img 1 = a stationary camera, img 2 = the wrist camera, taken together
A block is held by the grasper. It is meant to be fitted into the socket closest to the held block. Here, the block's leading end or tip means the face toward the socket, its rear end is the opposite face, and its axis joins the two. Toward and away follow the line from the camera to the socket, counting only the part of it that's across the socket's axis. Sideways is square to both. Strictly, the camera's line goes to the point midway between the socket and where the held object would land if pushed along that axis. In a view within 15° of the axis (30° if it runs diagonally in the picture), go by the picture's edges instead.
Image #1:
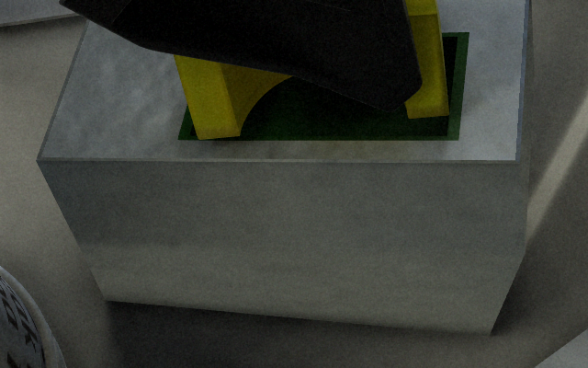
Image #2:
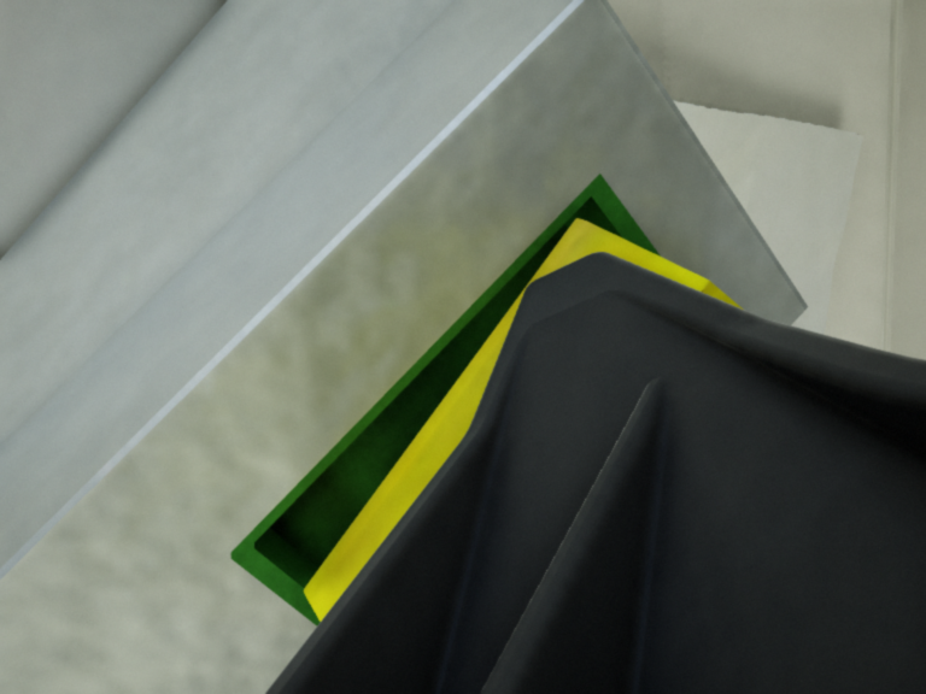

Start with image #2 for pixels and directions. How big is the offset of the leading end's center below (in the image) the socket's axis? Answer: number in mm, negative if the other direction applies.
0.1

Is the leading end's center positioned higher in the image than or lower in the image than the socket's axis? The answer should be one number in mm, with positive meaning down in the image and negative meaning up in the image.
0.1

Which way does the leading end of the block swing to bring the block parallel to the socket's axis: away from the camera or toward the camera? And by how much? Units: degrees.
1° toward

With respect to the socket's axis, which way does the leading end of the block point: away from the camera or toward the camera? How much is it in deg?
1° away

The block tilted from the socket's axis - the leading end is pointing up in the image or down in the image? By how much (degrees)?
1° down

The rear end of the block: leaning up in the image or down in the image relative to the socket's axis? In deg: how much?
1° up

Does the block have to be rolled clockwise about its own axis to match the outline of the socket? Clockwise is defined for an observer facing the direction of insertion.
yes

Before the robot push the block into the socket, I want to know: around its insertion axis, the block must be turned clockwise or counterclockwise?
Clockwise

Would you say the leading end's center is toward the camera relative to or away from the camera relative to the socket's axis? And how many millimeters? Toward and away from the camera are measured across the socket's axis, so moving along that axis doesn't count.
2.0 mm away

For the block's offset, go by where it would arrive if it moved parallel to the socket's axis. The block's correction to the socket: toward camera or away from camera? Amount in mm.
Toward camera, 2.0 mm.

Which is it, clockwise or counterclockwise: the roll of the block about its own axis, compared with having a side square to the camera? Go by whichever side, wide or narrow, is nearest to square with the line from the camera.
counterclockwise
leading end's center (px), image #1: (322, 84)
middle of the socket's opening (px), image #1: (324, 85)
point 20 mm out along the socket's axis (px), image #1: (312, 28)
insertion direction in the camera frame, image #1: [0.17, 0.63, 0.76]
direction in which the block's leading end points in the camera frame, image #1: [0.16, 0.65, 0.74]
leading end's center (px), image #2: (513, 458)
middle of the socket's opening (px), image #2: (496, 443)
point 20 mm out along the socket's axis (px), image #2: (567, 502)
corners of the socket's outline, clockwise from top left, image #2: (591, 196), (710, 355), (408, 672), (248, 544)
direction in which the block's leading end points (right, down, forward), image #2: [-0.41, -0.27, 0.87]
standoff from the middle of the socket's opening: 2.6 mm
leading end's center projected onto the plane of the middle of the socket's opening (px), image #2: (505, 451)
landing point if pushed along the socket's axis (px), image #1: (323, 91)

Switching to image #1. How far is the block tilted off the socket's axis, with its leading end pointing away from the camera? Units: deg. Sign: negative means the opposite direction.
-1
